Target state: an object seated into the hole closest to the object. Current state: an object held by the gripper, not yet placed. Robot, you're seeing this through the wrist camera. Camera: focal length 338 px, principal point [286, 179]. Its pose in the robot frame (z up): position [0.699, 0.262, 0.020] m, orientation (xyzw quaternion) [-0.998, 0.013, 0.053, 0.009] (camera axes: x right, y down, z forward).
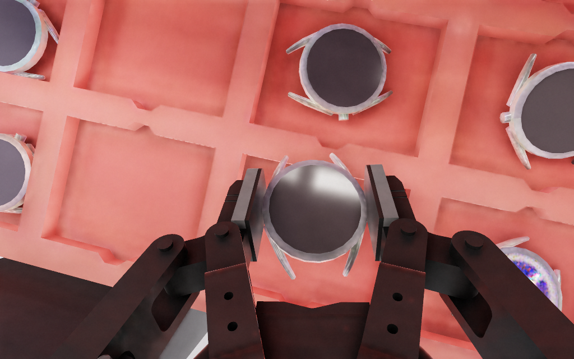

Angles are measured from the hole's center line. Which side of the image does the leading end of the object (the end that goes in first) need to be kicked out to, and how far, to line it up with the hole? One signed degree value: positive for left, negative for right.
-5.1°
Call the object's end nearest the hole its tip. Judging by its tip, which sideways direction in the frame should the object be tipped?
Right
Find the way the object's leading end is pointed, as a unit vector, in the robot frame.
[-0.10, -0.34, -0.93]
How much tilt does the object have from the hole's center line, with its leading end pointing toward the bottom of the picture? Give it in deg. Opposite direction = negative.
20.2
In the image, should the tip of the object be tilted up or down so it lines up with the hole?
up
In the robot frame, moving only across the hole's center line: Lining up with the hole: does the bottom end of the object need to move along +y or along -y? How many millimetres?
-y, 14.6 mm
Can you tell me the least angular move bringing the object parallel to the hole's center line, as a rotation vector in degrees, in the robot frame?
[20, -6, 0]
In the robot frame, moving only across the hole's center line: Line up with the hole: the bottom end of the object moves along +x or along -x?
-x
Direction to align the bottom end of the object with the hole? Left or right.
left
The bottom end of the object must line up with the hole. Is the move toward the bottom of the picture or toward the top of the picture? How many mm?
down, 14.7 mm
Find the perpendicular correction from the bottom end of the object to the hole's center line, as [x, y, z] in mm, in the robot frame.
[-3.0, -14.6, 0.0]
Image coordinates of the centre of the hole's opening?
[309, 237]
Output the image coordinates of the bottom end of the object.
[313, 213]
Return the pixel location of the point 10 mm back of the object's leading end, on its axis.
[314, 207]
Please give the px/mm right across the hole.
1.9
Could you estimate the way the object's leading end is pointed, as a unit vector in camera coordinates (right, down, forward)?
[0.01, 0.36, 0.93]
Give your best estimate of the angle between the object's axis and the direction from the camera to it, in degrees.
15.8°
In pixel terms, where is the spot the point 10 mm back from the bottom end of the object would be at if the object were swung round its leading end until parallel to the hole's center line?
[312, 215]
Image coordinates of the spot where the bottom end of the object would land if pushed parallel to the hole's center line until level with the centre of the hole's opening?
[314, 209]
